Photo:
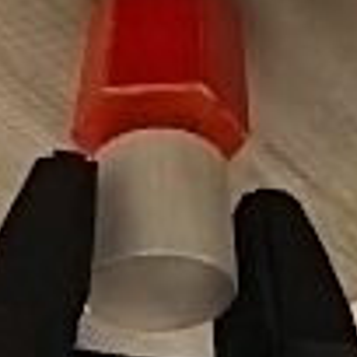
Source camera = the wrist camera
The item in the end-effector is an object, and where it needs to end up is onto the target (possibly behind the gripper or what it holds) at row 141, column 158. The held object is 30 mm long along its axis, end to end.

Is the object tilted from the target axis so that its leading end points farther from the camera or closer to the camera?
farther
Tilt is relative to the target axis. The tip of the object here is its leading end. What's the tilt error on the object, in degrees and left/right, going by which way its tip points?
2° left
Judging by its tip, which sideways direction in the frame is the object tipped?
Left
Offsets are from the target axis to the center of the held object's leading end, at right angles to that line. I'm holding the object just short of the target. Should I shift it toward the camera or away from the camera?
I should shift it away from the camera.
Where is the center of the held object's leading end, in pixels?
(158, 175)
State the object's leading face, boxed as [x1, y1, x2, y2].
[88, 126, 227, 217]
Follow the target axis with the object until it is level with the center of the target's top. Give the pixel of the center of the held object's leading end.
(161, 131)
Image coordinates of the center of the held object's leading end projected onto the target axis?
(155, 186)
